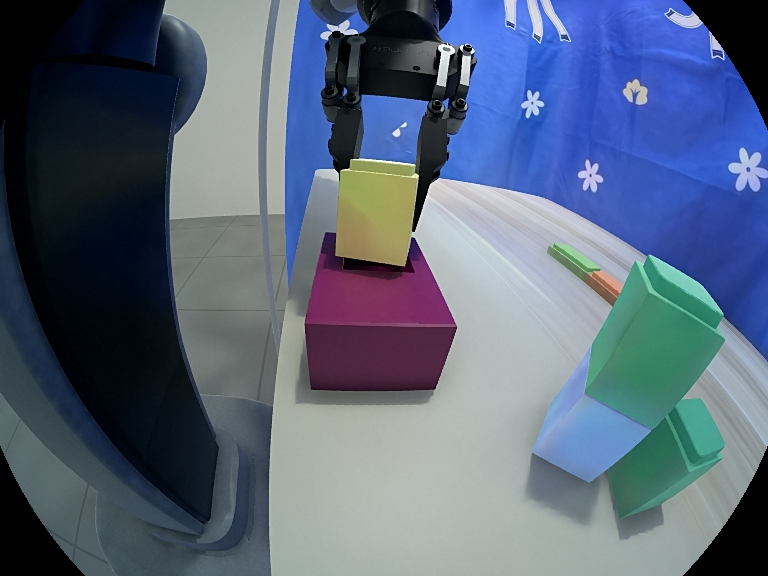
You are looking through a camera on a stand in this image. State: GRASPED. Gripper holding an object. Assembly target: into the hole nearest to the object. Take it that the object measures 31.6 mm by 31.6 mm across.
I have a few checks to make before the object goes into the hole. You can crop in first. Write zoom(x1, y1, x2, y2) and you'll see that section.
zoom(300, 140, 460, 300)
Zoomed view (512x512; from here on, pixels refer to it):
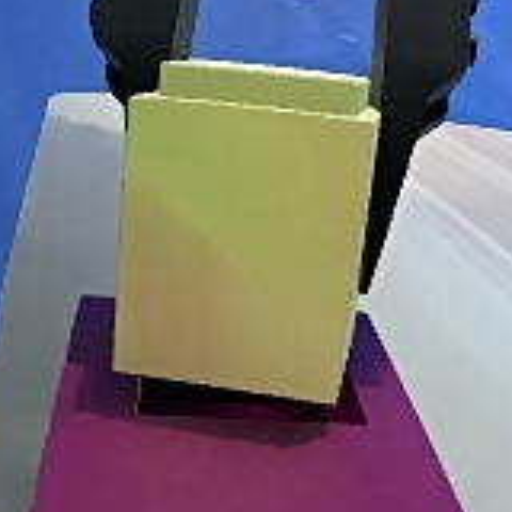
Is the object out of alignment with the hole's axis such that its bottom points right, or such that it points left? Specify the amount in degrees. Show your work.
Bottom at (242, 352)
30 mm back along its center line: (262, 157)
If it were straight, that would be at (263, 160)
The difference has a component of 1.0 px left
At about 7.06 px/mm, that's 1.0 / 7.06 = 0.1 mm
Its top leans asin(0.1 / 30) = 0° that way
So: 0°
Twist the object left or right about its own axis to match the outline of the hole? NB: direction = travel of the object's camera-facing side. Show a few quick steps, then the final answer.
Across its bottom, its midline runs from (143, 337) to (344, 367)
Matched to the hole, that would run from (139, 346) to (343, 358)
So it's rolled about 15° left
So: right
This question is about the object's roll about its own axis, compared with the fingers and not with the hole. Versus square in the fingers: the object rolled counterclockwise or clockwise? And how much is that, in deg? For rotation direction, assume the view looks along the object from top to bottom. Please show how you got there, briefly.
Across its bottom, its midline runs from (143, 337) to (344, 367)
Square in the fingers, that would run from (140, 341) to (345, 363)
So it's rolled about 7° clockwise
So: 7° clockwise
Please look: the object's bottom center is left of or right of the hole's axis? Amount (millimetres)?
0.7 mm left
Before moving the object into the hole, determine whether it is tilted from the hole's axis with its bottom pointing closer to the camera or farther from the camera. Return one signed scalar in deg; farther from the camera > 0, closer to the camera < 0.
-5
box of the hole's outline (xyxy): [136, 321, 368, 425]
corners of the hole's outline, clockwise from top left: (142, 321), (332, 332), (368, 425), (136, 414)
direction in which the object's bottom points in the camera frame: [-0.10, 0.89, 0.45]
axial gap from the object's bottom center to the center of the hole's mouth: 2.8 mm
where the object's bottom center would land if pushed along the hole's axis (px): (241, 368)
